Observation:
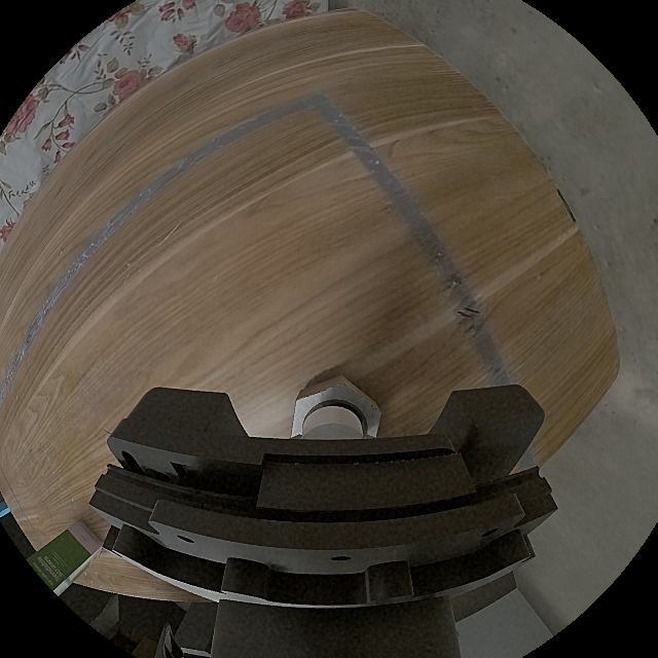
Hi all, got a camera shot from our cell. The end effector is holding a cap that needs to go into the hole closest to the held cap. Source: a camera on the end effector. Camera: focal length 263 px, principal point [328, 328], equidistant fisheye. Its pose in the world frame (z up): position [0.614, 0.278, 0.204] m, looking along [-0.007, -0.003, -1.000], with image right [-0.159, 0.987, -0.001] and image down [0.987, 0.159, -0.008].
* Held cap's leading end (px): [332, 431]
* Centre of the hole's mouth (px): [335, 430]
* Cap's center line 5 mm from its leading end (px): [332, 435]
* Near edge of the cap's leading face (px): [331, 406]
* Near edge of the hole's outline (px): [333, 402]
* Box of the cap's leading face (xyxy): [302, 406, 361, 453]
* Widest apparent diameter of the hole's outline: 60 px
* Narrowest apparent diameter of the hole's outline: 54 px
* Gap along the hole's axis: 15.7 mm
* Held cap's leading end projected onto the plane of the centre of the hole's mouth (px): [332, 422]
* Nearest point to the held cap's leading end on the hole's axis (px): [335, 439]

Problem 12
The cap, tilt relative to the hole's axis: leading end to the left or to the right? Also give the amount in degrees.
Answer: 0°

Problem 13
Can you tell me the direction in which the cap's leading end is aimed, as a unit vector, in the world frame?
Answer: [-0.22, -0.05, -0.97]

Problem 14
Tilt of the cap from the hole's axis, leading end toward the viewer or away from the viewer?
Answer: Toward

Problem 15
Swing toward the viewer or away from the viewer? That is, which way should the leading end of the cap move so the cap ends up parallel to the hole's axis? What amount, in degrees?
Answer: Away, 13°

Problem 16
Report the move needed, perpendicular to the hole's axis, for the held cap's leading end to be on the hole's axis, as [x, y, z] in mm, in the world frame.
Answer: [5.3, 3.0, 0.0]

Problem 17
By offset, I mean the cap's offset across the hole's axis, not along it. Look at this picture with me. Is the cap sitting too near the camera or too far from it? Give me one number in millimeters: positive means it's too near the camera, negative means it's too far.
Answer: +5.8 mm

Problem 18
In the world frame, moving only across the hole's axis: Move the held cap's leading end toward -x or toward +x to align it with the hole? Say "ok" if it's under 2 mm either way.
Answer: +x

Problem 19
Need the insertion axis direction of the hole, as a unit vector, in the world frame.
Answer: [0.00, 0.00, -1.00]
